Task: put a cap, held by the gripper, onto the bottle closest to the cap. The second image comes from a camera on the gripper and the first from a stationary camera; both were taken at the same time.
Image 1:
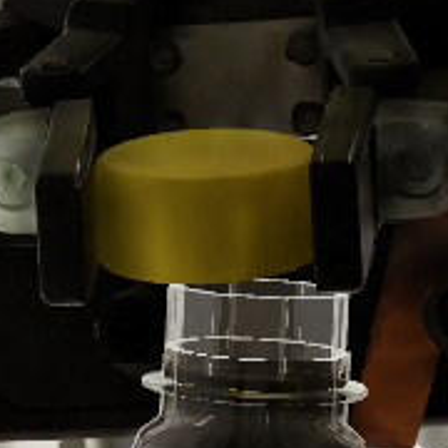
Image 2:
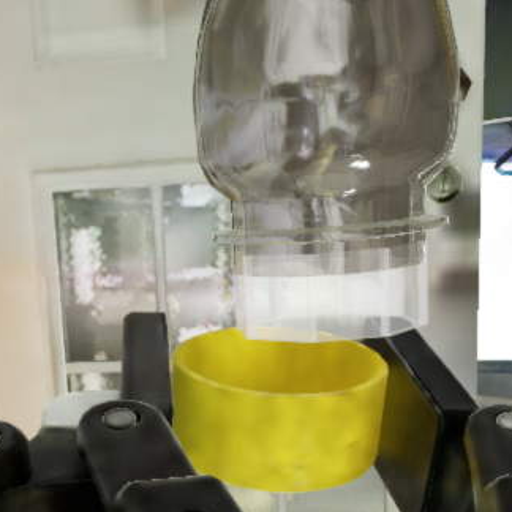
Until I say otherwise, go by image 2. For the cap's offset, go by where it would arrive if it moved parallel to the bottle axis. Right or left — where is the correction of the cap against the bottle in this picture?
Right

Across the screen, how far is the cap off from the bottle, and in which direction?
7.9 mm to the left

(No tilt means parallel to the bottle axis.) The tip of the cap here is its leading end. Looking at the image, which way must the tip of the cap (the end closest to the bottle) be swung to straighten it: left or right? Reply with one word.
left

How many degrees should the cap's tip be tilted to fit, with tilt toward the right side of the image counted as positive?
-6.1°

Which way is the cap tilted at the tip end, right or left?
Right

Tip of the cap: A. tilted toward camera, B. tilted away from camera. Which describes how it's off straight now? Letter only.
A

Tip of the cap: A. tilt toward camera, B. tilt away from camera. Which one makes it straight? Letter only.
B
